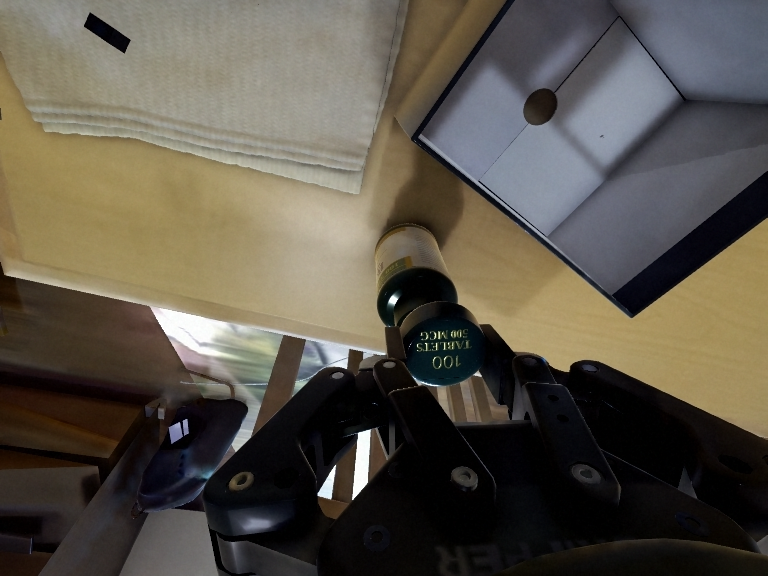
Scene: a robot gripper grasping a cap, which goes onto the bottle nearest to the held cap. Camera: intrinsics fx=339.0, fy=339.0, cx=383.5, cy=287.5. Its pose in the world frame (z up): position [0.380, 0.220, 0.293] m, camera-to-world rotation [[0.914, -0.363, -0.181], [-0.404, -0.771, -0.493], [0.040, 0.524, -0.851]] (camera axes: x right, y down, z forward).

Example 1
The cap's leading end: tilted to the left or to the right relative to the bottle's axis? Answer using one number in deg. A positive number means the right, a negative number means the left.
+1

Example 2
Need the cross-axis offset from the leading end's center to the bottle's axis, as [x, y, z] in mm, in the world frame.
[-8.9, -9.9, 0.0]

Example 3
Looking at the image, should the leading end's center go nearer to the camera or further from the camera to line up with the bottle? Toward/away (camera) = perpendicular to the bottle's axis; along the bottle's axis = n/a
Further

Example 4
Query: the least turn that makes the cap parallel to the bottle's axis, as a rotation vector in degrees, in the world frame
[5, 0, 0]

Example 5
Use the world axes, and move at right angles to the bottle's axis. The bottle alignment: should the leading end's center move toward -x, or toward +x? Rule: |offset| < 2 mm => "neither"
-x

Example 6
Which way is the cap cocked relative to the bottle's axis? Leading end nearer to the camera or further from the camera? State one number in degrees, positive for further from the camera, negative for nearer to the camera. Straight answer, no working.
+4

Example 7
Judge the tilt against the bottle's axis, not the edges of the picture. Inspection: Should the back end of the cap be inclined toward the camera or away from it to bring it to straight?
The back end should be inclined 4° away from the camera.

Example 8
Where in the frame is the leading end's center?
[438, 335]

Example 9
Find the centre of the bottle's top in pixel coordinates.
[423, 329]

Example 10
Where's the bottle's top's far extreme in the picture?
[428, 349]

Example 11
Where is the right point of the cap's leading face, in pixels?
[479, 326]

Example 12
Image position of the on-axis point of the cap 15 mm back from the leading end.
[443, 354]

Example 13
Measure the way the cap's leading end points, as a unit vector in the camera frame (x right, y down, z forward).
[0.00, -0.46, 0.89]

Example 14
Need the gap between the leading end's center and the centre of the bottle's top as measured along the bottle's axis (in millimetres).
20.4 mm

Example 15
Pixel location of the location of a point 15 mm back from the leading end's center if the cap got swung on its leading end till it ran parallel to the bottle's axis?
[444, 356]

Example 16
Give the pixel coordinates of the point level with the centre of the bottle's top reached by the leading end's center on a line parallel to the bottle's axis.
[432, 311]

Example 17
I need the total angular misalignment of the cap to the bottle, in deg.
5°
